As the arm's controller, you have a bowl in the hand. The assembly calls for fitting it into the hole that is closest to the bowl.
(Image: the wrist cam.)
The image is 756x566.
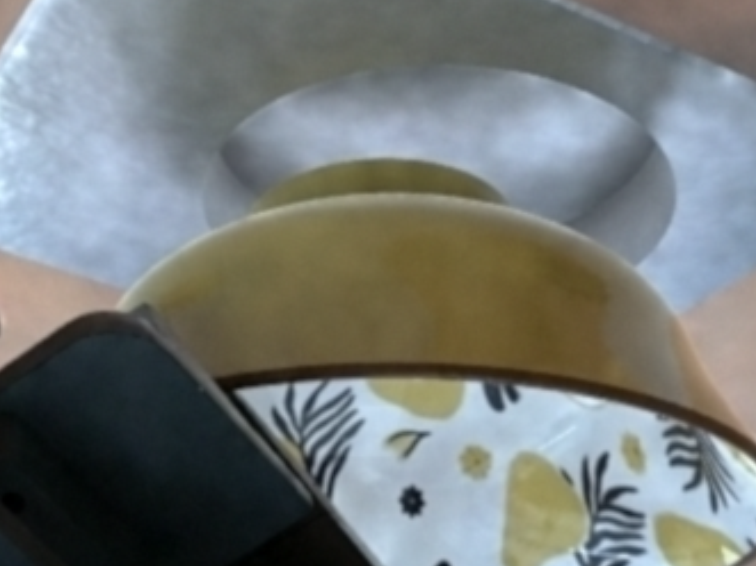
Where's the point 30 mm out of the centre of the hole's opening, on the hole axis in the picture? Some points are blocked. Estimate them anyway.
(436, 357)
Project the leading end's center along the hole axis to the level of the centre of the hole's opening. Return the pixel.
(379, 210)
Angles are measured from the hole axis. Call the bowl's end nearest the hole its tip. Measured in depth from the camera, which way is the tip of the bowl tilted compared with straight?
Toward the camera
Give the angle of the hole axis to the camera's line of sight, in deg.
57°
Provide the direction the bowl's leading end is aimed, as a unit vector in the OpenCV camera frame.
[0.04, -0.81, 0.59]
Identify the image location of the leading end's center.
(379, 229)
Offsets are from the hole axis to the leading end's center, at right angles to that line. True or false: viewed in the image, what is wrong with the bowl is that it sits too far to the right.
False
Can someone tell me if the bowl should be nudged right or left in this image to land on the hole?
It should be nudged right.
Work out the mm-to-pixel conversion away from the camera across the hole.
3.0
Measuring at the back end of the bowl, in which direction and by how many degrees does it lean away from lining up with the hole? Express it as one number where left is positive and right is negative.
-2°
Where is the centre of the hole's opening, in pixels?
(433, 211)
